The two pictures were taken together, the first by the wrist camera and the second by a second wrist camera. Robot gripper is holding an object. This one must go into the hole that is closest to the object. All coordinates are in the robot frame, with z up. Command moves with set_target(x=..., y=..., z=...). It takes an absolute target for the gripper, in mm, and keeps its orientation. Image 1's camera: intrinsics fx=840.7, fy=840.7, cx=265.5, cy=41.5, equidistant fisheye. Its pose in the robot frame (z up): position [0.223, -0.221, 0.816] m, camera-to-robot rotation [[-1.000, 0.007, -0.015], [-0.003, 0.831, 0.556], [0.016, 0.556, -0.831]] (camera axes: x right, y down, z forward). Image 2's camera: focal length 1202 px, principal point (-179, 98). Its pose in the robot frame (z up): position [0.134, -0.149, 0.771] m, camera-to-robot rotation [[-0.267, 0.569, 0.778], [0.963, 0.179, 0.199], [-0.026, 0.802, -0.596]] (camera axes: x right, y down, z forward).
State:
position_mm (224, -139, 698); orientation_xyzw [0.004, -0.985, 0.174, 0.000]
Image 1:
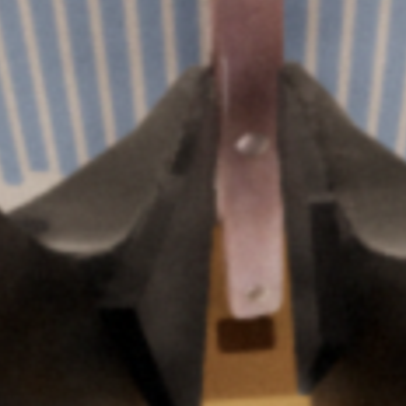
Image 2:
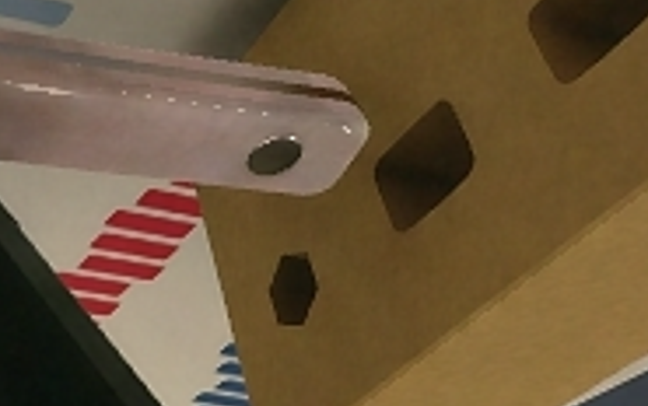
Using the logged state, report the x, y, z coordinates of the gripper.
(224, -139, 698)
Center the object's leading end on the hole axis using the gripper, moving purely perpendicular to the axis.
set_target(x=226, y=-139, z=698)
